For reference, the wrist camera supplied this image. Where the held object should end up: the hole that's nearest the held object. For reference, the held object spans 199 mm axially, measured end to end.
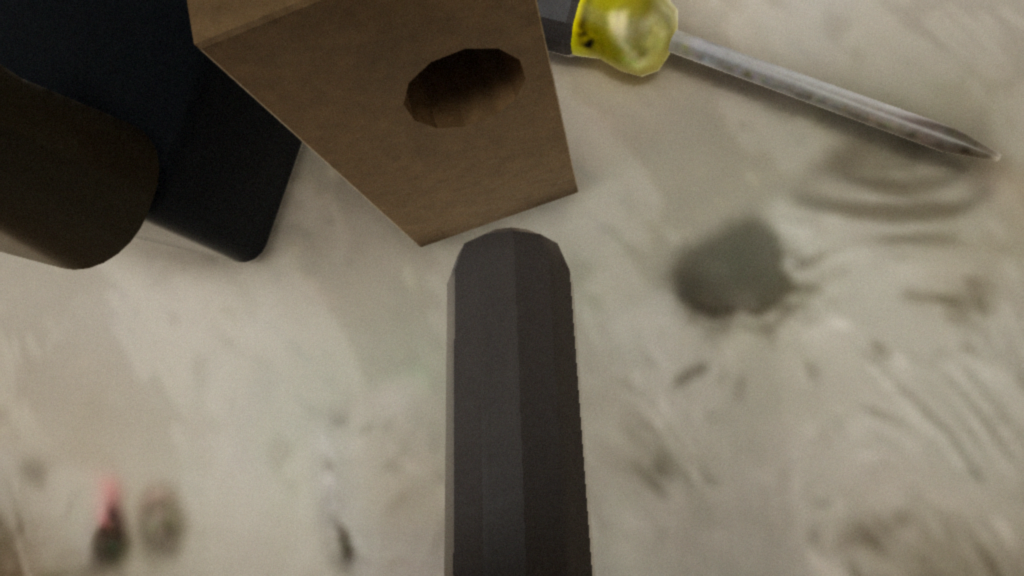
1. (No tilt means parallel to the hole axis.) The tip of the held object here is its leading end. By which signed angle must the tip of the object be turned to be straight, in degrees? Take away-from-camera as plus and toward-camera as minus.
-7°
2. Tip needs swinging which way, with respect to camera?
Toward the camera.
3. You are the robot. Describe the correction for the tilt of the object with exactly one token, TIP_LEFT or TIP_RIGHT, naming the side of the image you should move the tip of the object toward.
TIP_LEFT
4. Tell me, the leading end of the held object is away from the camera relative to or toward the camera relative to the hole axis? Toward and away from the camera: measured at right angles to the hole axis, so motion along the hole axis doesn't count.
away
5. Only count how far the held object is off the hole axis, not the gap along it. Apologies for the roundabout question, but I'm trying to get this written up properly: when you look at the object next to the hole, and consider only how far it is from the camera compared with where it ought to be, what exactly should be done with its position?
Move it closer to the camera
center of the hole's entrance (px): (465, 91)
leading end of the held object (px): (508, 241)
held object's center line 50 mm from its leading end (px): (522, 513)
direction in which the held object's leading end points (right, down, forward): [-0.05, -0.92, 0.39]
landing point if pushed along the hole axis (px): (466, 104)
